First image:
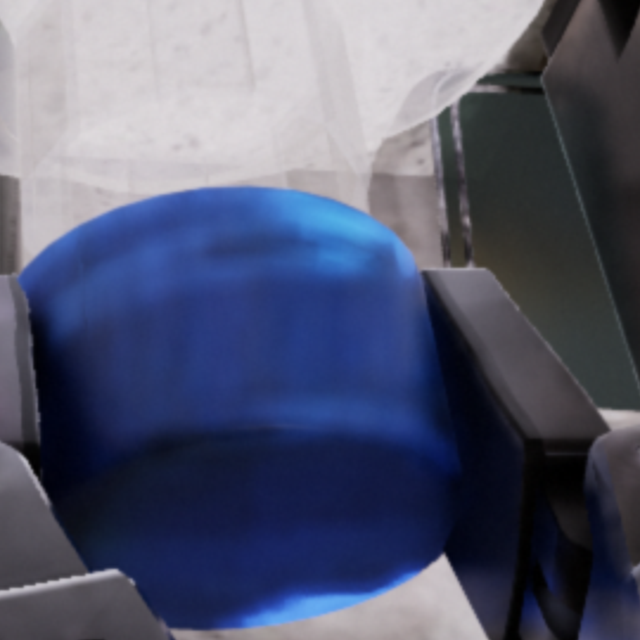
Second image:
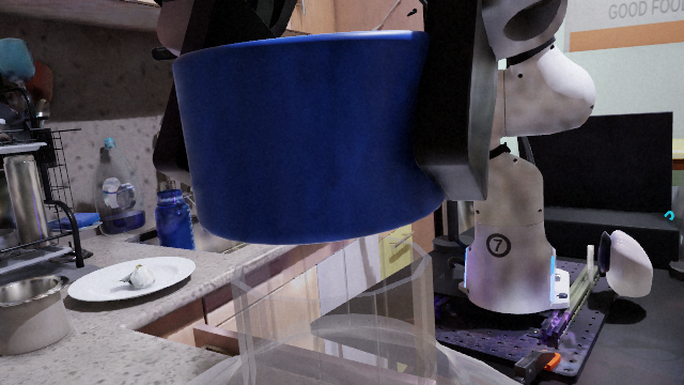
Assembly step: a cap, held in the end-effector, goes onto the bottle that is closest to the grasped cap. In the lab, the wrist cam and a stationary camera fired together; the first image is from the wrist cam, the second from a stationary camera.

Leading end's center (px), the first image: (207, 309)
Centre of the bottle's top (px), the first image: (193, 209)
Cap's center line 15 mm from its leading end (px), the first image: (223, 438)
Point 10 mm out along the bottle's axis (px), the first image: (202, 285)
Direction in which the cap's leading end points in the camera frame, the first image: [-0.03, -0.84, 0.54]
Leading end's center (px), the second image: (323, 204)
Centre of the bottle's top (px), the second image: (331, 261)
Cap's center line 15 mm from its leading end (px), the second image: (314, 118)
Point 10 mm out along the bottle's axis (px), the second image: (326, 208)
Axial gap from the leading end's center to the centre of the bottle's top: 11 mm
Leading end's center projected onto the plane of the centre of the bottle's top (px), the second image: (328, 265)
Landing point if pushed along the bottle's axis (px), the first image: (197, 224)
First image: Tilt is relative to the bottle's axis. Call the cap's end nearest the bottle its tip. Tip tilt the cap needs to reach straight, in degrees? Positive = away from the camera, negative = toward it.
+3°
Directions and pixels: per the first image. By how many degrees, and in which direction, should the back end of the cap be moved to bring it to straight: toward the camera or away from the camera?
3°, toward the camera
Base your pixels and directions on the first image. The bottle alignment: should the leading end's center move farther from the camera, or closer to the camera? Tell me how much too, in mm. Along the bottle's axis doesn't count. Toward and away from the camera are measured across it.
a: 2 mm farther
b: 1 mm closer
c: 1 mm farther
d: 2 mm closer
d
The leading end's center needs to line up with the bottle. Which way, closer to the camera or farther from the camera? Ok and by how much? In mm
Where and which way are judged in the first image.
2 mm closer
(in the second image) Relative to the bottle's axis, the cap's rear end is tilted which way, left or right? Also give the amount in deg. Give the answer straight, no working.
1° left
